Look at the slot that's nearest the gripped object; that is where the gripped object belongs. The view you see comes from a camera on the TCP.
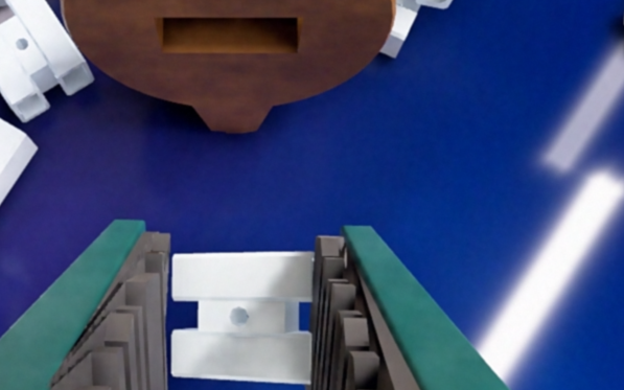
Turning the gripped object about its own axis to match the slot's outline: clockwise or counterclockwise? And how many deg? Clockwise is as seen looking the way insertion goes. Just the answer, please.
Clockwise, 19.4°

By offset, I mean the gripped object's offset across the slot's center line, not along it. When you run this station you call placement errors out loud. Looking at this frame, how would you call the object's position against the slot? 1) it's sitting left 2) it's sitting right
2

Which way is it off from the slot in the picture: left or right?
Right

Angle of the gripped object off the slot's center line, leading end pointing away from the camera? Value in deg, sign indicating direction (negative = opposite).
-7.7

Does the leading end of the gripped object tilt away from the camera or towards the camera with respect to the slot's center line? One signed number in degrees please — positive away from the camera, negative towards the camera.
-7.7

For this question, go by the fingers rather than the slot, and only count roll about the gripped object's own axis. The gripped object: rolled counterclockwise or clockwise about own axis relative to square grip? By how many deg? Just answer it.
Counterclockwise, 19.8°
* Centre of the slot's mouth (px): (229, 36)
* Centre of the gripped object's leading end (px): (248, 254)
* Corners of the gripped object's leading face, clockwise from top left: (172, 254), (310, 251), (323, 255), (195, 257)
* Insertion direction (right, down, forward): [0.00, -0.99, 0.14]
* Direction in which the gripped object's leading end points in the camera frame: [0.01, -1.00, 0.00]
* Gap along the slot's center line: 33 mm
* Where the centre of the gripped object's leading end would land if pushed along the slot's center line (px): (249, 36)
